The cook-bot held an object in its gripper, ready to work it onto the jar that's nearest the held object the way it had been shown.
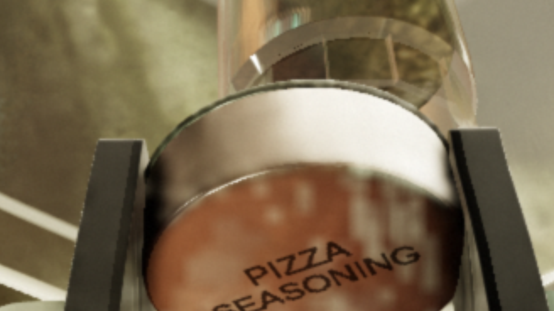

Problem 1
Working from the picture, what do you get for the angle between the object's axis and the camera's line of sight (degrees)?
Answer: 48.9
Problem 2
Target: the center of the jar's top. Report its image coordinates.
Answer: [357, 173]
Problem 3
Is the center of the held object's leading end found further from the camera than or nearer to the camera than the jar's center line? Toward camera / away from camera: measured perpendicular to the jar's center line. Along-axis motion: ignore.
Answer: Nearer
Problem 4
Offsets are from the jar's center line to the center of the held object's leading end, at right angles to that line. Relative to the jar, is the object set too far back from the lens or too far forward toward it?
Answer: Too far forward toward the lens, 5 mm.
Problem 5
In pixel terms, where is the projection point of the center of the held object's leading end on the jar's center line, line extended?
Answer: [361, 207]
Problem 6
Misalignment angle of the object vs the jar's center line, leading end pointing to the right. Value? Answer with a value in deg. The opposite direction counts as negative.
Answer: -1.1
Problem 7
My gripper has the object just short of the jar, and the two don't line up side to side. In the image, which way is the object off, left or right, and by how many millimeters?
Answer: Left, 9 mm
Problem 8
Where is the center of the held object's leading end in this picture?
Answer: [298, 192]
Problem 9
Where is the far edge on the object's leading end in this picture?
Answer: [311, 285]
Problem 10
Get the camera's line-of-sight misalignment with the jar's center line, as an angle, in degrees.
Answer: 47.2
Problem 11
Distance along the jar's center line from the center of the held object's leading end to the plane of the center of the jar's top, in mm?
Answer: 7 mm
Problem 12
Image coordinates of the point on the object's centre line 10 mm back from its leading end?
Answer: [304, 248]
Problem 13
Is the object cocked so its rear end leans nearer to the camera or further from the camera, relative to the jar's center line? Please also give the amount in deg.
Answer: 1.0° further
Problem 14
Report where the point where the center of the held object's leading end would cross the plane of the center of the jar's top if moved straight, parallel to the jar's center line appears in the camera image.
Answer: [295, 158]
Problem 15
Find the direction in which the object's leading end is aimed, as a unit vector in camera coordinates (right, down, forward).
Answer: [-0.04, -0.67, 0.74]
